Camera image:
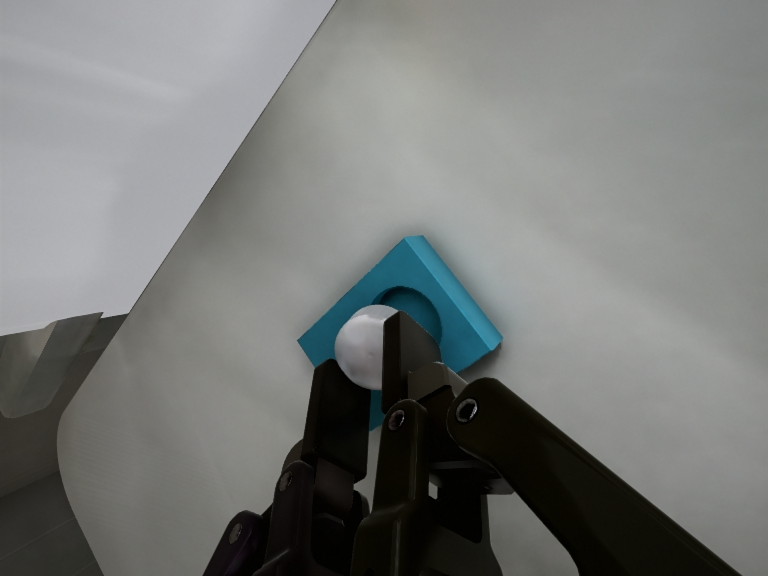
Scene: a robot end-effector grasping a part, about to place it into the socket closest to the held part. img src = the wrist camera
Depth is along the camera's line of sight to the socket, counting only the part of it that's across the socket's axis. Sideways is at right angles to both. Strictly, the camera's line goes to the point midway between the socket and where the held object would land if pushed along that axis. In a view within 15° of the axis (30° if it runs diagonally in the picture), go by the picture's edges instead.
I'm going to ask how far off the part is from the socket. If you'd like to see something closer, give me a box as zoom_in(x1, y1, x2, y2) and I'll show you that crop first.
zoom_in(310, 250, 480, 420)
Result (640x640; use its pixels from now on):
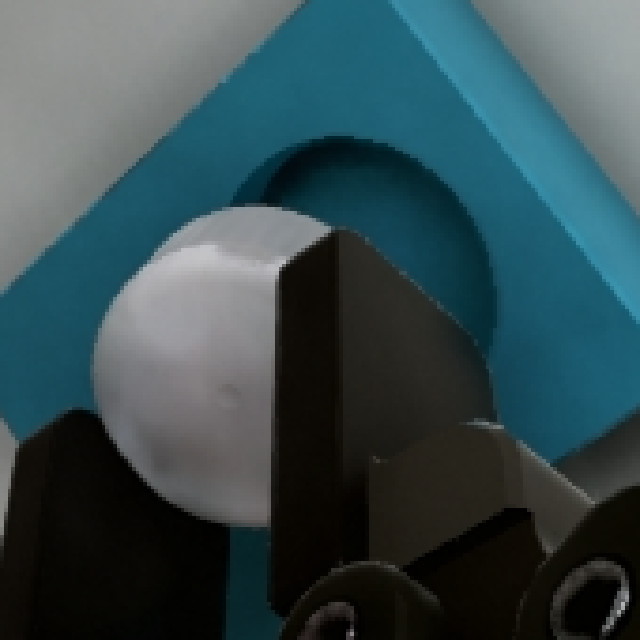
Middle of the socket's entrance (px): (348, 290)
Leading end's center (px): (267, 342)
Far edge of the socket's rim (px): (234, 352)
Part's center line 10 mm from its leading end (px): (236, 386)
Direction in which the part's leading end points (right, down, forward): [0.28, -0.28, 0.92]
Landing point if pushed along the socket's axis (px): (340, 303)
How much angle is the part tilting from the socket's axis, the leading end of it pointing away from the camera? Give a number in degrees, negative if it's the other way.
6
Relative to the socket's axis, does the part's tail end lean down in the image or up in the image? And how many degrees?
12° down
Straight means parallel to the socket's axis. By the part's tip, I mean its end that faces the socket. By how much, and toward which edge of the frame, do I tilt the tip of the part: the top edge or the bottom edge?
12° toward the bottom edge
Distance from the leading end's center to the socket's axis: 1.8 mm
